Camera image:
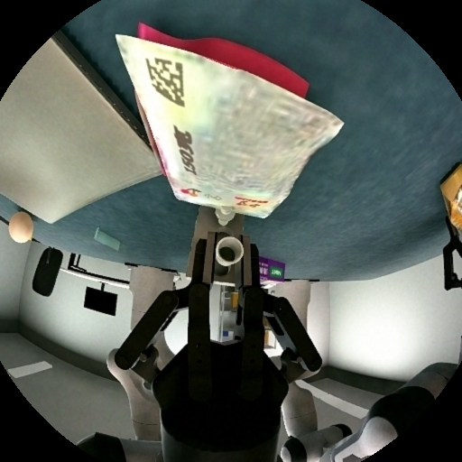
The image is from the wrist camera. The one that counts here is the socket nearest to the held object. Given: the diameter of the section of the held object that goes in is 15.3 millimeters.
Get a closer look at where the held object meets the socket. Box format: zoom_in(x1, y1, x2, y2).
zoom_in(180, 200, 280, 300)
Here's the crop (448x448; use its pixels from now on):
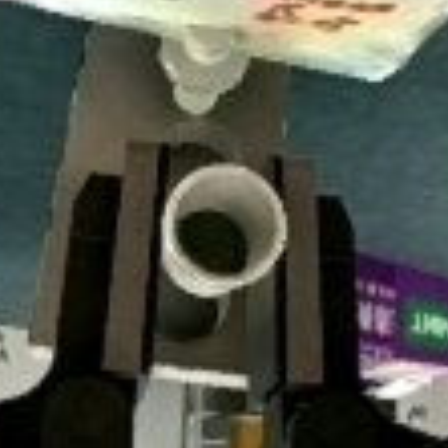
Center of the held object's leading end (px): [205, 252]
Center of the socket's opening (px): [182, 294]
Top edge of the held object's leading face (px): [206, 209]
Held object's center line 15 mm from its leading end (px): [219, 234]
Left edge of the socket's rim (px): [135, 292]
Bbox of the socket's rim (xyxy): [136, 249, 229, 341]
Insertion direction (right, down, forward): [-0.17, 0.39, 0.90]
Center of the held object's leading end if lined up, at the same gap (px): [205, 252]
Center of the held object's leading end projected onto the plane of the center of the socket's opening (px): [183, 295]

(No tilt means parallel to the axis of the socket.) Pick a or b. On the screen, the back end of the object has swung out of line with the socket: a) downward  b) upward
a

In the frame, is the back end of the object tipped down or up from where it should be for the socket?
down

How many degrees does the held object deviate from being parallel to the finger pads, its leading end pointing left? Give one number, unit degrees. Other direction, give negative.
0
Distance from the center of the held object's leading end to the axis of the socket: 0.1 mm
